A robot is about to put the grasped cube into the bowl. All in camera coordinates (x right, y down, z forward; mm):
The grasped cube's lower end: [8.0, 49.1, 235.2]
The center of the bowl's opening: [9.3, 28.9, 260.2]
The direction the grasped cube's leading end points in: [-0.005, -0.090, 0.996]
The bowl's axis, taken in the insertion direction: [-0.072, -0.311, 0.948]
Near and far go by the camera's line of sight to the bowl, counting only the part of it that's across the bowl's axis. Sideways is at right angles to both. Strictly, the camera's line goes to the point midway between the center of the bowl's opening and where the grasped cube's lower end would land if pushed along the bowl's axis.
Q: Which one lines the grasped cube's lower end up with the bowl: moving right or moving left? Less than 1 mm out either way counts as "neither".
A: right
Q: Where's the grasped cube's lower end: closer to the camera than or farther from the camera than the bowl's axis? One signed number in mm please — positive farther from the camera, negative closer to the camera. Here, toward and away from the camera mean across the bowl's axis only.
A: 10
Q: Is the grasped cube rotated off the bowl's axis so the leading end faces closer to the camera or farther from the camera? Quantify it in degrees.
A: 14 deg farther
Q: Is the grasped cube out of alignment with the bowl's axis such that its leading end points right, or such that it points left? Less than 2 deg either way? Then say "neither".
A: neither
